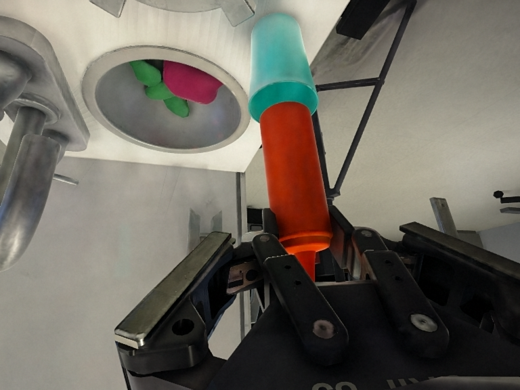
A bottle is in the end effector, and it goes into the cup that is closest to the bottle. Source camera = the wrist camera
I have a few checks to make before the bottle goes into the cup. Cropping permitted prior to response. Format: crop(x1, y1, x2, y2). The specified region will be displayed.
crop(160, 60, 420, 320)
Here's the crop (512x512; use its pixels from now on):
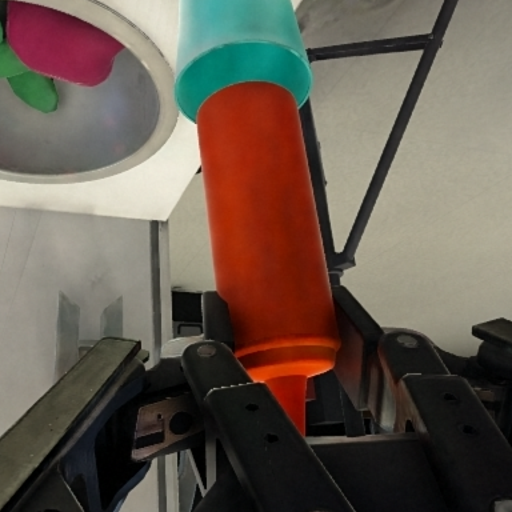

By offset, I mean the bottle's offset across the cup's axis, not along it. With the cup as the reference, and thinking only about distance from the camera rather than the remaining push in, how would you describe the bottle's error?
Further from the camera than the target

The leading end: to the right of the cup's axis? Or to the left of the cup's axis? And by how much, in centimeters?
0.0 cm

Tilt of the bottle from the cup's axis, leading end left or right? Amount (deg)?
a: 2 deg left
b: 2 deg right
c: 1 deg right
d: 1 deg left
a

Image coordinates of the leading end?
(246, 113)

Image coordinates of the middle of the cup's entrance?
(243, 92)

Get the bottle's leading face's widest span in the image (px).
102 px

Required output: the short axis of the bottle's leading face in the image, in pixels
62 px

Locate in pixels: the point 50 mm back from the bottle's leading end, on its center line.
(264, 242)

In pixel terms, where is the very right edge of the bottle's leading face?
(296, 105)

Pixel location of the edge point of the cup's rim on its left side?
(177, 101)

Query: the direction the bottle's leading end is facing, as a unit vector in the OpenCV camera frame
[-0.09, -0.93, 0.37]

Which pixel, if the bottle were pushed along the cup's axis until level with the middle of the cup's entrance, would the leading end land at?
(244, 99)

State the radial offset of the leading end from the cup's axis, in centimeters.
0.4 cm
